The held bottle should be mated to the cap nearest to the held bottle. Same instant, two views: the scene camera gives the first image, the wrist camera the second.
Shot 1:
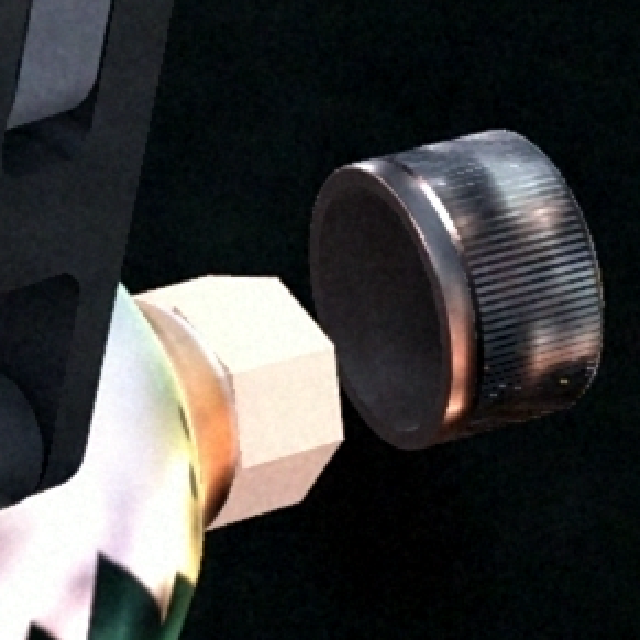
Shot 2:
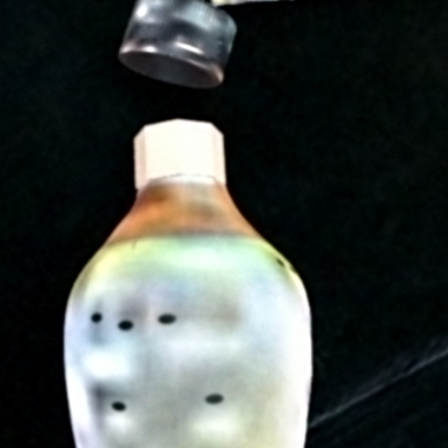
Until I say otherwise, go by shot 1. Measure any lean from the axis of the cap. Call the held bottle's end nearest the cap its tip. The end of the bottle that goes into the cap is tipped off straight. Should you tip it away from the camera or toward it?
toward
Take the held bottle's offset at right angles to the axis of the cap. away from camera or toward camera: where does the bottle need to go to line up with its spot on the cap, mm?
away from camera, 6.3 mm
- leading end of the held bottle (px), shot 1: [255, 388]
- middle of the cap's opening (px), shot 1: [380, 308]
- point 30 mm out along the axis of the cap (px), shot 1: [126, 376]
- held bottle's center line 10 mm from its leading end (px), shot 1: [189, 407]
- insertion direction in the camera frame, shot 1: [0.88, -0.24, 0.40]
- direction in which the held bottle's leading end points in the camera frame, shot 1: [0.68, -0.21, 0.71]
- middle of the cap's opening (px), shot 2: [169, 69]
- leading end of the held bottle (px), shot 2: [178, 135]
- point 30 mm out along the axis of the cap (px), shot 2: [142, 164]
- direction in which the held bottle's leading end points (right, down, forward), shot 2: [-0.04, -1.00, -0.06]
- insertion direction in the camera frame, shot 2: [0.26, -0.93, -0.26]
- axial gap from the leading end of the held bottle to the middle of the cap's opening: 19.1 mm
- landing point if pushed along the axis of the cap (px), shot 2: [195, 76]
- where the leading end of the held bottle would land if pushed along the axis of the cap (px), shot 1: [417, 344]
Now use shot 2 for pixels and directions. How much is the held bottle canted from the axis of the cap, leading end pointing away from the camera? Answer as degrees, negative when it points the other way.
14
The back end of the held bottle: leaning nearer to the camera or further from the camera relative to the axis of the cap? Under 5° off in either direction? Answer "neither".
nearer
